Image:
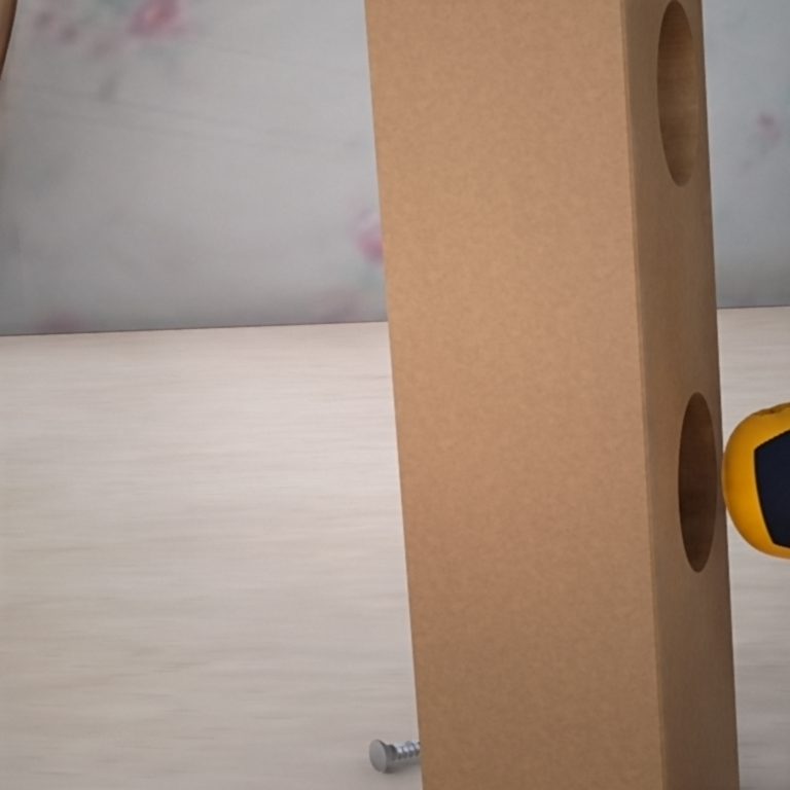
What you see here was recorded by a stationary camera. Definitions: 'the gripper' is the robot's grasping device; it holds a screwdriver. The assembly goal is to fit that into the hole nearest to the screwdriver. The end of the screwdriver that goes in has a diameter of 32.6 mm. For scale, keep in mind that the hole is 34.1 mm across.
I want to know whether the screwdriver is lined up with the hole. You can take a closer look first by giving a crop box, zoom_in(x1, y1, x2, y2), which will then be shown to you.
zoom_in(460, 260, 790, 590)
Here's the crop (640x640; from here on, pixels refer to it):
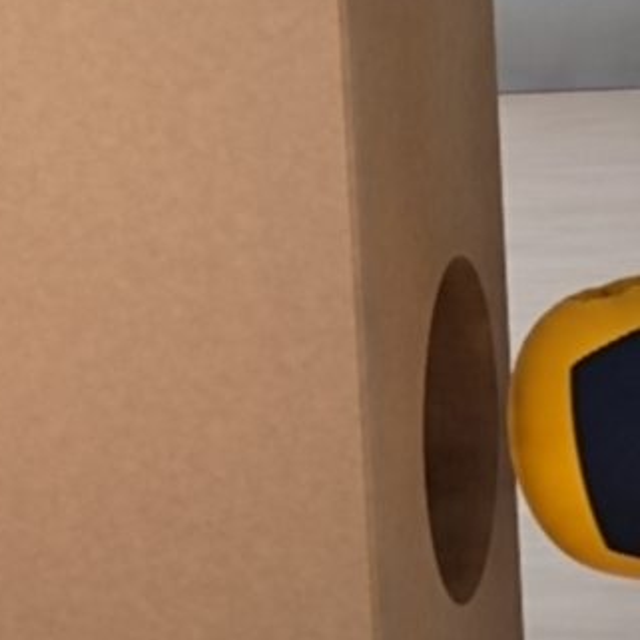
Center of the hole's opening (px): [462, 430]
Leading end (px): [525, 443]
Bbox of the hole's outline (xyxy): [423, 255, 498, 605]
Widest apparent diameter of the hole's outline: 350 px
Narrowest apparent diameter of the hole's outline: 76 px
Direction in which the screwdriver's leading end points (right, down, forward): [-0.87, 0.14, 0.48]
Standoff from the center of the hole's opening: 6.7 mm
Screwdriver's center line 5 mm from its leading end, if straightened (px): [577, 443]
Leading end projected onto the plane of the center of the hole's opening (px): [456, 442]
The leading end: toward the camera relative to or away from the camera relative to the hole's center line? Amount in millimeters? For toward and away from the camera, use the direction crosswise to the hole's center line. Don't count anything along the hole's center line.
2.3 mm toward
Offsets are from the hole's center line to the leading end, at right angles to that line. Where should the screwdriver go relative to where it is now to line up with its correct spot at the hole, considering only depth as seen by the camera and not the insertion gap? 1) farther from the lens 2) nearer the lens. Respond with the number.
1
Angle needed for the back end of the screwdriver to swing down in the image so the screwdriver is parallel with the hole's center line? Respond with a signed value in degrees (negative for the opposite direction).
+7
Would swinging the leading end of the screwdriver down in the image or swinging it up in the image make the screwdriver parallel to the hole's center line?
Up
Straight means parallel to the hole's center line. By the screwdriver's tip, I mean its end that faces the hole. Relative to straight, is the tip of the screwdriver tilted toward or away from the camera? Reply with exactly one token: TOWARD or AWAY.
AWAY
